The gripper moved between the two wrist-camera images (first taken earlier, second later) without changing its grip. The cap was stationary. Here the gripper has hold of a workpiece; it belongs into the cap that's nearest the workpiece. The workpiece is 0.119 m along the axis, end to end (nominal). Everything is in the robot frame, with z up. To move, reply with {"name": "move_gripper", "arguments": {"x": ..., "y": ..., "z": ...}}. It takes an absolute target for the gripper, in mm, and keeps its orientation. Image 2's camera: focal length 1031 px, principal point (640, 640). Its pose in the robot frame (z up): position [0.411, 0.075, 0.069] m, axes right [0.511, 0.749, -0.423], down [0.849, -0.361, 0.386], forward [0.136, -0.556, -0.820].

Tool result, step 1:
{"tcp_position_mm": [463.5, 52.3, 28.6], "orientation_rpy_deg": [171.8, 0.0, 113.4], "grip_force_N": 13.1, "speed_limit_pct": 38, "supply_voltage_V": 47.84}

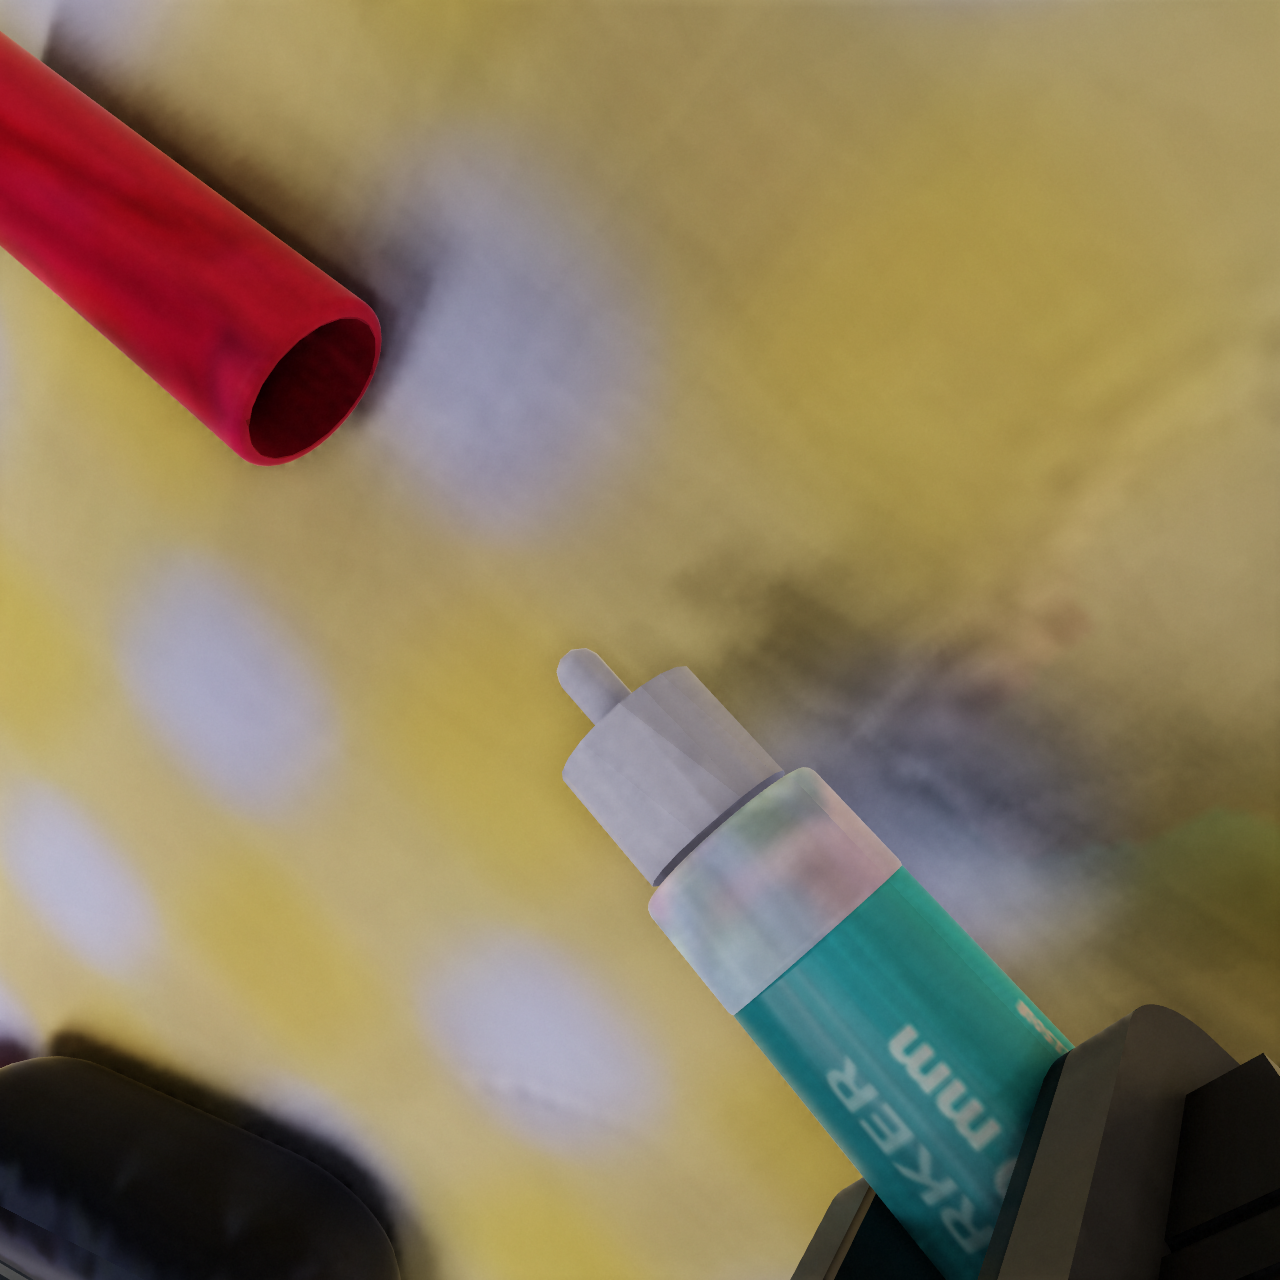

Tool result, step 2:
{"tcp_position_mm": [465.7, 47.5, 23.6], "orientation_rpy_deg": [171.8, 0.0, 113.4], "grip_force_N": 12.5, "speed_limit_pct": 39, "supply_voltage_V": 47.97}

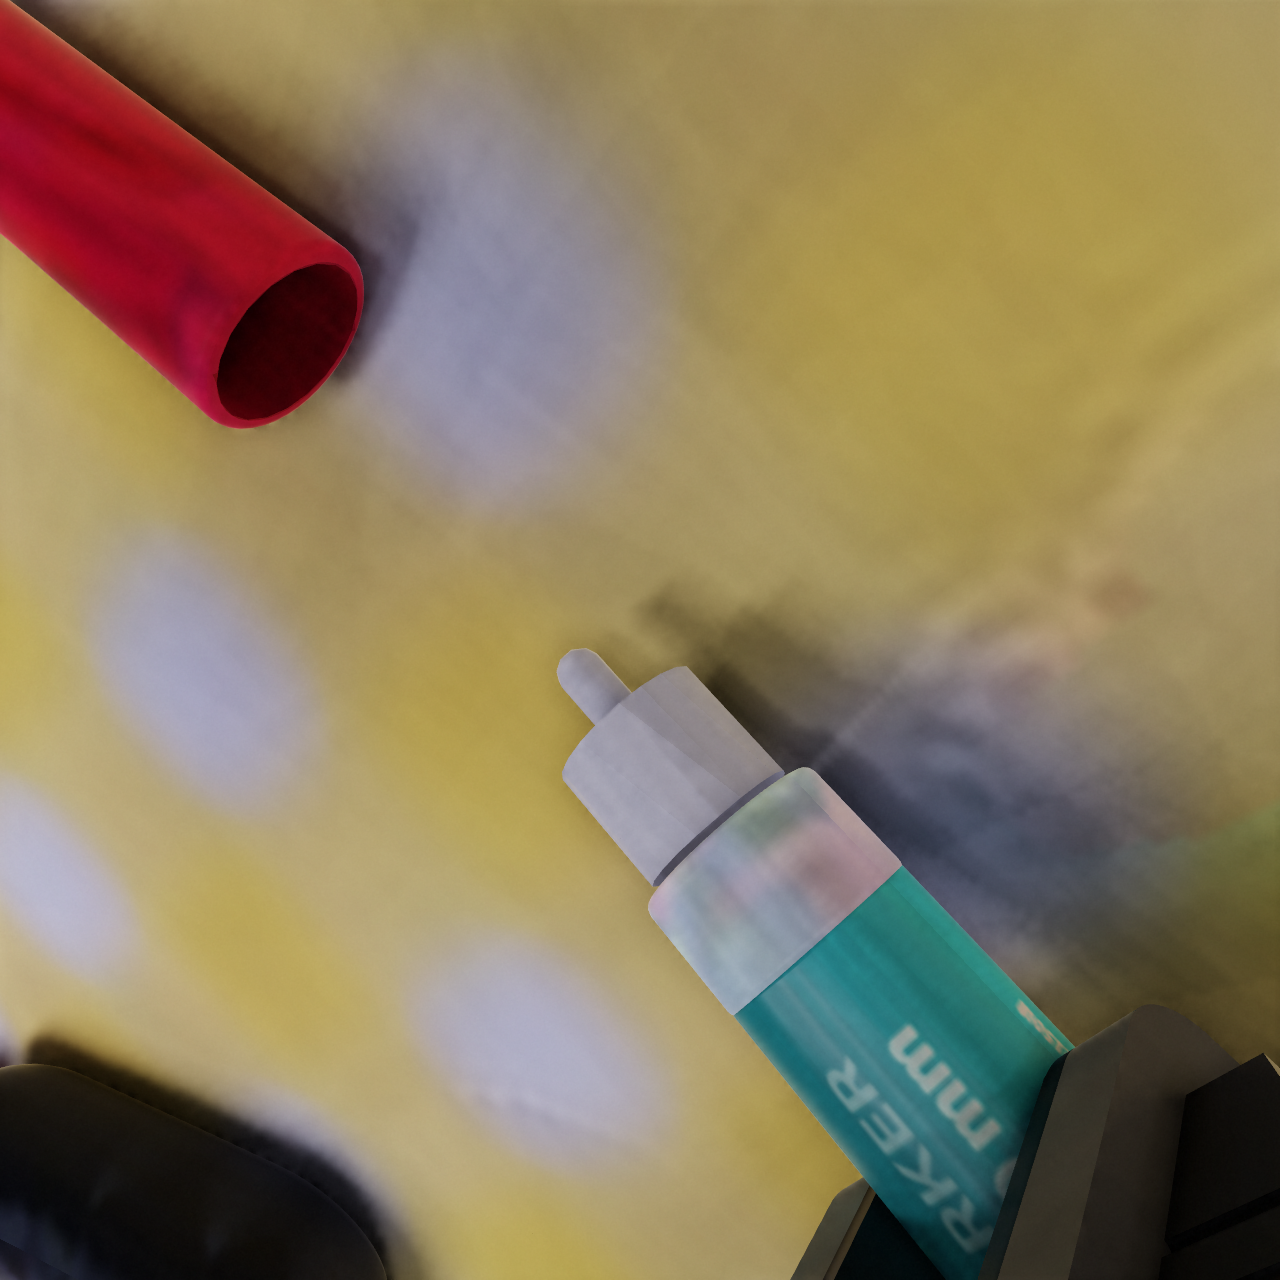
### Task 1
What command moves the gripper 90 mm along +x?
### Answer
{"name": "move_gripper", "arguments": {"x": 555.7, "y": 47.5, "z": 23.6}}

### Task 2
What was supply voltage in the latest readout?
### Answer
47.97 V

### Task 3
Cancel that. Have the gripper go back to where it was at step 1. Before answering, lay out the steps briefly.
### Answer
Now at [465.7, 47.5, 23.6]
Move by [-2.2, 4.8, 5.0]
x: 465.7 - 2.2 = 463.5
y: 47.5 + 4.8 = 52.3
z: 23.6 + 5.0 = 28.6
=> {"name": "move_gripper", "arguments": {"x": 463.5, "y": 52.3, "z": 28.6}}
